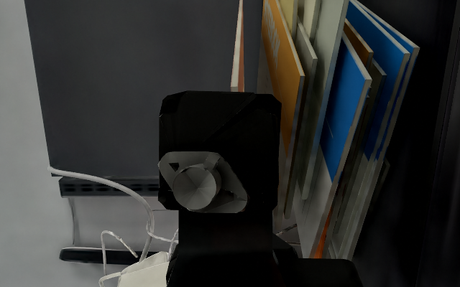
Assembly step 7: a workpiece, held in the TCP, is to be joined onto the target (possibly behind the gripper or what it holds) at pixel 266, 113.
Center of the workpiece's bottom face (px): (243, 128)
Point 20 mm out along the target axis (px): (244, 113)
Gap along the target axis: 23 mm
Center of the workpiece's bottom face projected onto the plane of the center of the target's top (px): (269, 128)
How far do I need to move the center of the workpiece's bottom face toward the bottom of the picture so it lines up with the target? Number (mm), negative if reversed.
-13
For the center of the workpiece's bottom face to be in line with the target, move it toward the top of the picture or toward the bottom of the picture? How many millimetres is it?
13 mm up
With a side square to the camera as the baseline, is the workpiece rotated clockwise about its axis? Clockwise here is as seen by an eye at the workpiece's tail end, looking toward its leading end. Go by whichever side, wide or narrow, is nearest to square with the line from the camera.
Yes
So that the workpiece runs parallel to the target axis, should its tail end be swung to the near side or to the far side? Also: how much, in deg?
3.6 deg to the near side
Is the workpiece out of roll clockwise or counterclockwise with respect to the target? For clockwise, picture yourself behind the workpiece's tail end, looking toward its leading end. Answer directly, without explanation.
Counterclockwise
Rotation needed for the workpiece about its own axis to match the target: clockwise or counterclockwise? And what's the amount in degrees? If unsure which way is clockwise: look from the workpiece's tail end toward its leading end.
10.3 deg clockwise
